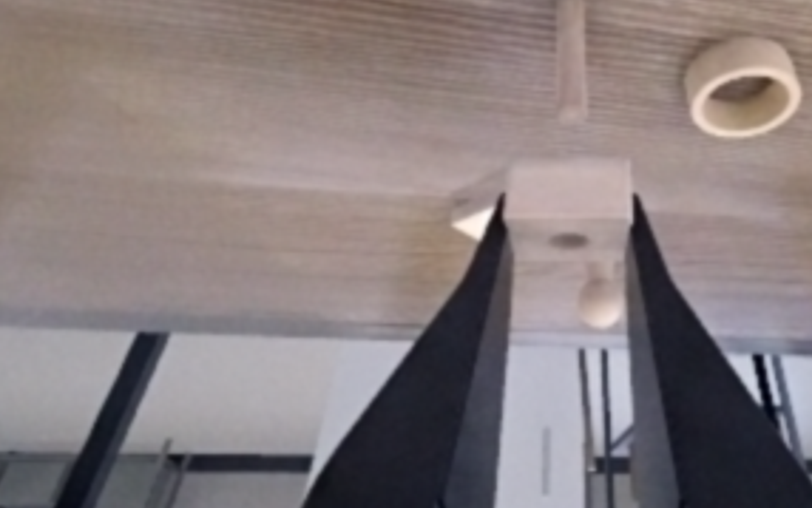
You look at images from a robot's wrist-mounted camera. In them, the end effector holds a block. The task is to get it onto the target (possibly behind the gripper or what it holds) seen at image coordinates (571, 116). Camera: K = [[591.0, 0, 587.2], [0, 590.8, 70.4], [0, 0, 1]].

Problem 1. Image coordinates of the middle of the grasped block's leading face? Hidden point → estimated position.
(569, 183)
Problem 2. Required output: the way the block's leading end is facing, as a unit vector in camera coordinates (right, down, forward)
[-0.01, -0.80, 0.60]
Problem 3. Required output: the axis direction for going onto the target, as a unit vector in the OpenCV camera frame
[-0.03, -0.73, 0.68]
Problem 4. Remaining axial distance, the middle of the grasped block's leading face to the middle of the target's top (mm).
20.5 mm
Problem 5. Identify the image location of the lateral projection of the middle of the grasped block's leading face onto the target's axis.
(572, 178)
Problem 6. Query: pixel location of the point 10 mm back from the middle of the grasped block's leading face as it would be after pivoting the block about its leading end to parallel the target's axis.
(569, 218)
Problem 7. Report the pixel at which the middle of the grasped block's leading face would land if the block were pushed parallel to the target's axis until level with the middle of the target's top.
(569, 121)
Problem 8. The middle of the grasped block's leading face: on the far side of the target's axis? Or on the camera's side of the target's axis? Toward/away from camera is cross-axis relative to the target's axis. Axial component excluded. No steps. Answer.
Far side
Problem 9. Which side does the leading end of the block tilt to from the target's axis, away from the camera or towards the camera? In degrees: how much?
5.9 deg towards
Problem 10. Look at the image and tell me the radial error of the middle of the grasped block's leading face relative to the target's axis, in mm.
2.5
